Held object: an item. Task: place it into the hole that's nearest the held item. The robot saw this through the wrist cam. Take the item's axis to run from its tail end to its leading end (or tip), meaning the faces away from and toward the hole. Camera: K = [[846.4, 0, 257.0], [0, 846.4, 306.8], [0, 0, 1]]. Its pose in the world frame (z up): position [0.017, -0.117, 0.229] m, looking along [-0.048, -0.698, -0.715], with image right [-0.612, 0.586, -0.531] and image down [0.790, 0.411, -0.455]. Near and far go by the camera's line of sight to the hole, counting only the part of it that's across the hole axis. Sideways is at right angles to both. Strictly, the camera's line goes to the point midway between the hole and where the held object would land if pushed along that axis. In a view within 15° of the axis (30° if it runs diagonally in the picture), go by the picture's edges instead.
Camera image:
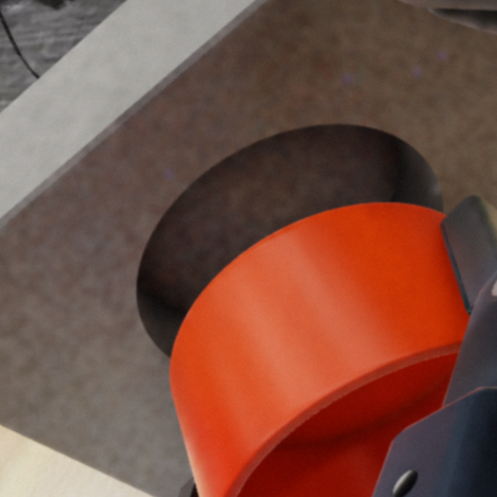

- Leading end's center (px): [331, 334]
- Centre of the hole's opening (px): [295, 266]
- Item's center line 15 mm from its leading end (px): [363, 396]
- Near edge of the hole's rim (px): [233, 152]
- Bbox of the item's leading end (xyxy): [169, 196, 481, 442]
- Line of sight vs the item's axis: 51°
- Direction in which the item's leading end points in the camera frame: [-0.30, -0.67, 0.68]
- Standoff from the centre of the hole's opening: 17.8 mm
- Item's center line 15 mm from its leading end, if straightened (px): [365, 396]
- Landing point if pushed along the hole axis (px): [295, 270]
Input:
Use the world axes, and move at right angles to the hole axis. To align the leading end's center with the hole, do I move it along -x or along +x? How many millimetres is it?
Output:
-x, 0.5 mm
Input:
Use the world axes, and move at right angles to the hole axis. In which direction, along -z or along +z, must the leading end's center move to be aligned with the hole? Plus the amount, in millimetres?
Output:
+z, 0.8 mm
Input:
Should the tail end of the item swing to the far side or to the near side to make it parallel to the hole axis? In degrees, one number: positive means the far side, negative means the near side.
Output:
1
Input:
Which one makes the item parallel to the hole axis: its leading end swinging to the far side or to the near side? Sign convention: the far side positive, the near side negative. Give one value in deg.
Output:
-1
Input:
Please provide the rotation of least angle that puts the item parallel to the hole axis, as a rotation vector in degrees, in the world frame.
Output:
[-1, 0, 1]
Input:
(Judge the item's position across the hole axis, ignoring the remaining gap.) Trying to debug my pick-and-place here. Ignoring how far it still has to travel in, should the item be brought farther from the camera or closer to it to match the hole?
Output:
Closer
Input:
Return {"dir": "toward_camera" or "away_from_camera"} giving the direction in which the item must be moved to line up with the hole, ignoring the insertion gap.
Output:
{"dir": "toward_camera"}
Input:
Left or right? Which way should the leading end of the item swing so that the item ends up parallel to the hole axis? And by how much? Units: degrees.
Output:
Left, 1°
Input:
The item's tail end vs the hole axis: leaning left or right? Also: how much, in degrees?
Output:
Left, 1°
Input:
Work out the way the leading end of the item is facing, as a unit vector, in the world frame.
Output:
[-0.37, -0.93, -0.02]
